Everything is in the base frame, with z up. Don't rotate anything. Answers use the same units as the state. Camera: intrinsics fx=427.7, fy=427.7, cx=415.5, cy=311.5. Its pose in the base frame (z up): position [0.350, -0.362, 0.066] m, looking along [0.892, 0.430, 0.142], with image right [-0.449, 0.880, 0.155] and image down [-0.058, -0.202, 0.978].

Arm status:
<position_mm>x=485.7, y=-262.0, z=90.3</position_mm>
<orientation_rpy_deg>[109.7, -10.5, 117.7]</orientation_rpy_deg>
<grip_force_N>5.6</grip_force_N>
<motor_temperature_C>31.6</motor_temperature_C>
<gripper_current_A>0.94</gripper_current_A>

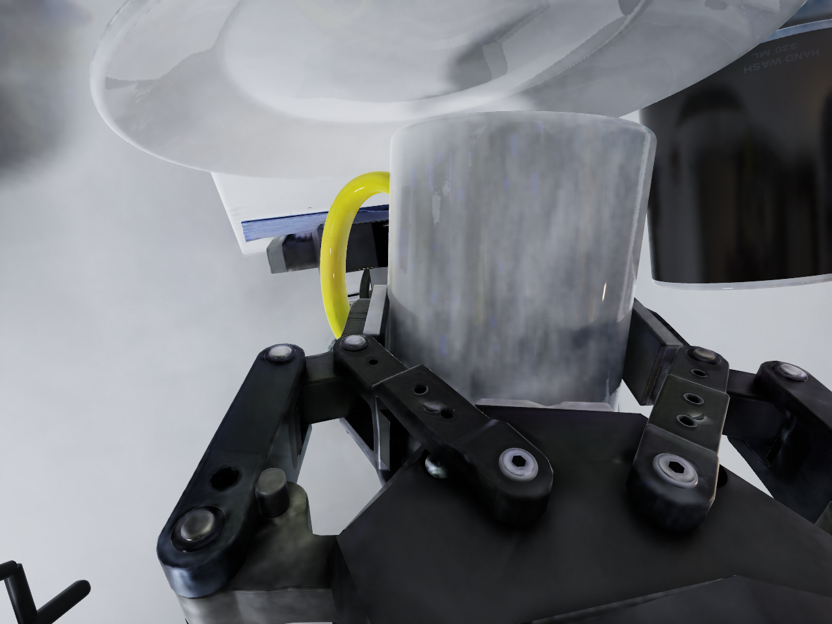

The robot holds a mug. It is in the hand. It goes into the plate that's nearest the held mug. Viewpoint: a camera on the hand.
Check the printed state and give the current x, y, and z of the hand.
x=485.7, y=-262.0, z=90.3

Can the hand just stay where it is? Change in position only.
x=0.0, y=0.0, z=0.0
